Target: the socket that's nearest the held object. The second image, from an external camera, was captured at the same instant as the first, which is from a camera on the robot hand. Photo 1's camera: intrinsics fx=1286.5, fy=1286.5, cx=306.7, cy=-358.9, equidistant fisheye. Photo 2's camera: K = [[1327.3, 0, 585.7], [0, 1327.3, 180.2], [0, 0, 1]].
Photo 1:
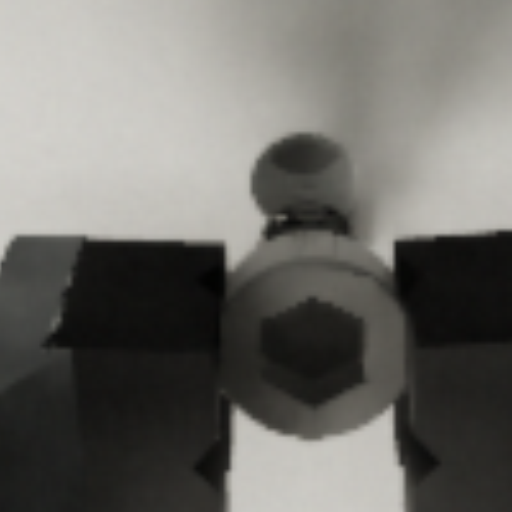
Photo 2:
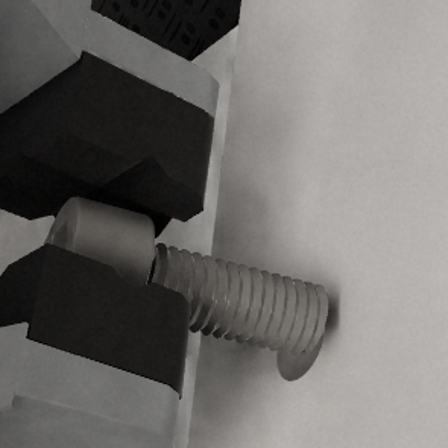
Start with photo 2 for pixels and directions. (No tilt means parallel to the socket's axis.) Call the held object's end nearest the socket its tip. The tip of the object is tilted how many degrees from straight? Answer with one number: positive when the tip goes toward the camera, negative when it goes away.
+9°
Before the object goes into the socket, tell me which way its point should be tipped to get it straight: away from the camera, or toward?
Away
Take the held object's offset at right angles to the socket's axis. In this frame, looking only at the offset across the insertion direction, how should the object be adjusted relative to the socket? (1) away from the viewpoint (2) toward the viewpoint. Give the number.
1
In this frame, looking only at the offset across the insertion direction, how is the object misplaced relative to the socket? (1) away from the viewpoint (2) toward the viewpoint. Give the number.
2
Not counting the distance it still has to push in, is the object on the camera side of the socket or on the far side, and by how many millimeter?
On the camera side, 4.4 mm.
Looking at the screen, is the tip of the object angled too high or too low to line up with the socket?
Too high
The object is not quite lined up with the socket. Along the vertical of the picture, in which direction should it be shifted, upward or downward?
Downward
